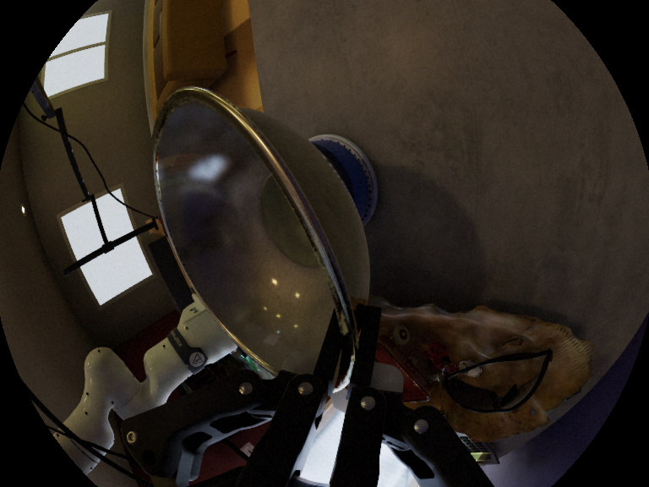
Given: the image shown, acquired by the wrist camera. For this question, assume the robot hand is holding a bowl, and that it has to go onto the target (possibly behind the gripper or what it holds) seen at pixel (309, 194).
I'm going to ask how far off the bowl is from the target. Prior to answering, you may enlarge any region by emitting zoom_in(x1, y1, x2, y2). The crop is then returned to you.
zoom_in(200, 90, 460, 350)
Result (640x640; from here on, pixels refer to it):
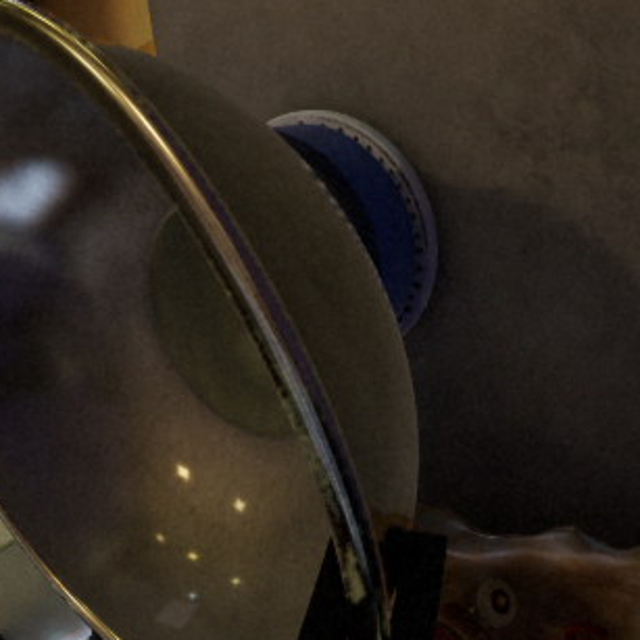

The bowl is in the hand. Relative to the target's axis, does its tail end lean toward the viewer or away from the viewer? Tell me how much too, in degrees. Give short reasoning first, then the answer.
Leading end at (233, 324)
50 mm back along its center line: (105, 395)
If it were straight, that would be at (103, 392)
The difference has a component of 0.3 px toward the viewer
At about 1.54 px/mm, that's 0.3 / 1.54 = 0.2 mm
Its tail end leans asin(0.2 / 50) = 0° that way
So: 0°

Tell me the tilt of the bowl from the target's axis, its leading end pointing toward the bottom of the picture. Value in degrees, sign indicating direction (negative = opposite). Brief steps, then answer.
Leading end at (233, 324)
50 mm back along its center line: (105, 395)
If it were straight, that would be at (103, 392)
The difference has a component of 3.1 px toward the bottom of the picture
At about 3.77 px/mm, that's 3.1 / 3.77 = 0.8 mm
Its tail end leans asin(0.8 / 50) = 1° that way, so its leading end points toward the top of the picture
So: -1

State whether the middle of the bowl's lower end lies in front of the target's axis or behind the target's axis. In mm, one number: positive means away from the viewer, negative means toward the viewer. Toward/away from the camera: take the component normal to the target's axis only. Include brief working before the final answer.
Leading end at (233, 324), target at (270, 257)
Gap along the axis ≈ 35.4 mm
Pushed straight on, it lands at (302, 289)
Its miss has a component of 15.8 px toward the viewer
Scale that way ≈ 1.99 px/mm
Offset = 15.8 / 1.99 = 7.9 mm
So: -7.9

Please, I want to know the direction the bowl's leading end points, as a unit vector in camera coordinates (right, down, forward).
[0.60, -0.43, 0.68]

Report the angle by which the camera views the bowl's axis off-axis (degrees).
51

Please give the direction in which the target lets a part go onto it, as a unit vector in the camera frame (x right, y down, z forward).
[0.61, -0.42, 0.68]

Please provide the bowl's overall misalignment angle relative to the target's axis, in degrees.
1
